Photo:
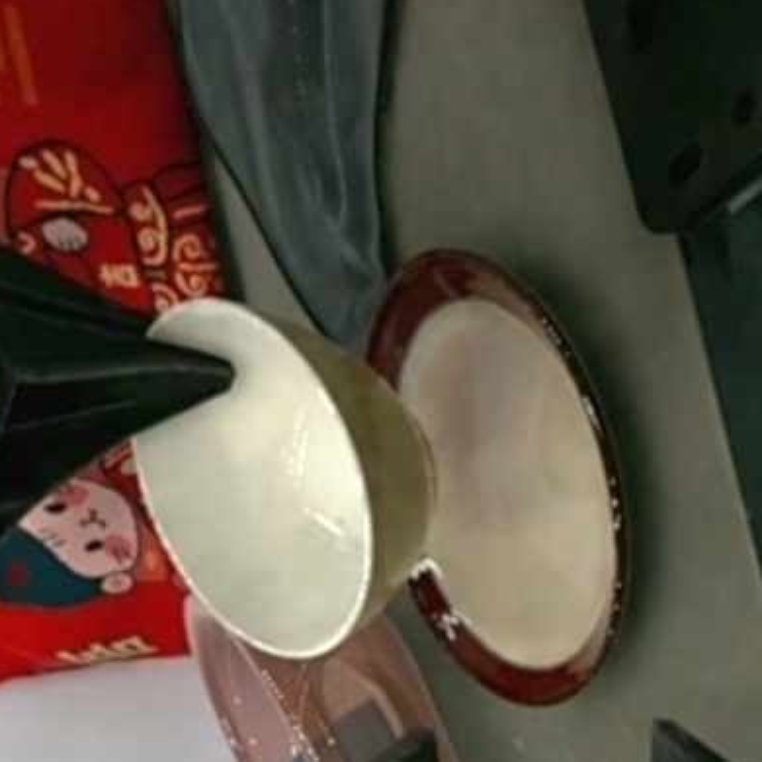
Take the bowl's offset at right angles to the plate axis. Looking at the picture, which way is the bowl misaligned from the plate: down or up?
Up
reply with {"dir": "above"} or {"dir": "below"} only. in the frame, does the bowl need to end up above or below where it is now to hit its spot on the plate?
{"dir": "below"}
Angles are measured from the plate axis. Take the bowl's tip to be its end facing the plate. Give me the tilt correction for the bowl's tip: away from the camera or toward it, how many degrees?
Toward the camera, 22.3°
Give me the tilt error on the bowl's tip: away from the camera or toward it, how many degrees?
Away from the camera, 22.3°
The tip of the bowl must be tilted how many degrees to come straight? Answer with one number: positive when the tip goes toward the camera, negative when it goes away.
+22.3°
